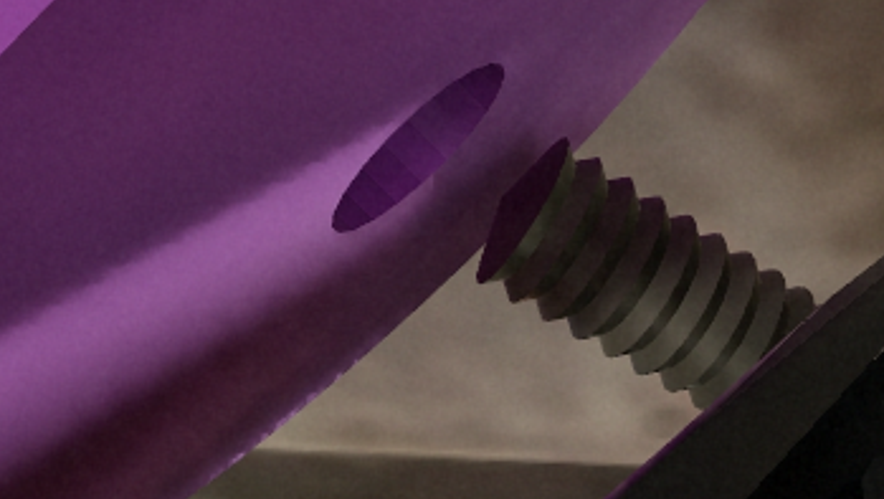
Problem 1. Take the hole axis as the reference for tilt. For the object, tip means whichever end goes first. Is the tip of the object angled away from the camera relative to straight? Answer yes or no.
no
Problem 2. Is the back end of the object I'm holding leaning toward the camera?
No.
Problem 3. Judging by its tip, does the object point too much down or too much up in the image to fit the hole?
down
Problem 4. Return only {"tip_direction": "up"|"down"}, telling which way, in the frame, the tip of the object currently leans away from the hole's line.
{"tip_direction": "down"}
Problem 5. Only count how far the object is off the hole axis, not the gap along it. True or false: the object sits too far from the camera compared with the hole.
True
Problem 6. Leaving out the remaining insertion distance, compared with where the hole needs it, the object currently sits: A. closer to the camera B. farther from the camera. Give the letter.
B
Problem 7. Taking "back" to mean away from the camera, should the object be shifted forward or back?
forward
